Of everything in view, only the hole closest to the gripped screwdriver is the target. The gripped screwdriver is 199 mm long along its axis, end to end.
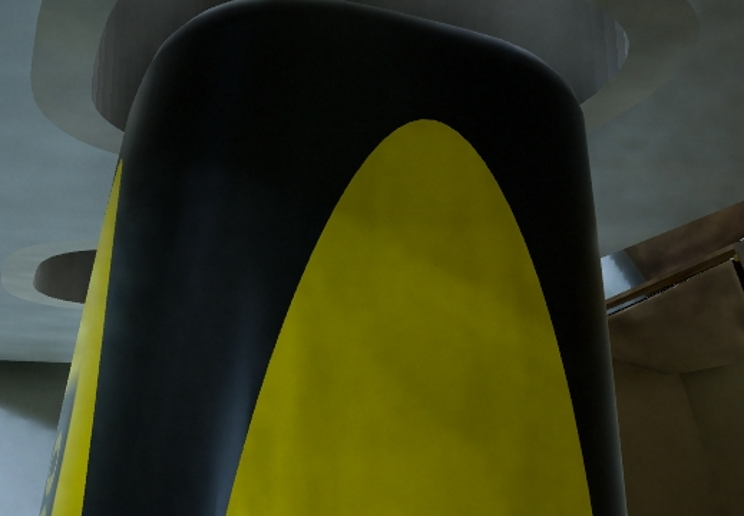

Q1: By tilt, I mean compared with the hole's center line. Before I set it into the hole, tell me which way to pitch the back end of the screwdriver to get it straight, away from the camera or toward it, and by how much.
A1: Away from the camera by 2°

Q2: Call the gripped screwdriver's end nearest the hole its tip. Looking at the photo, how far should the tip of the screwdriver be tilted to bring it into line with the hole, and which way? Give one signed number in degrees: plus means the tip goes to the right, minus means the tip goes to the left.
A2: -4°

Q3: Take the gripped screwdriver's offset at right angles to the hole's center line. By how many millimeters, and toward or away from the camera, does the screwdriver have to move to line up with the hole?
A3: 2.0 mm away from the camera.

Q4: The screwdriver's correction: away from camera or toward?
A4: Away from the camera.
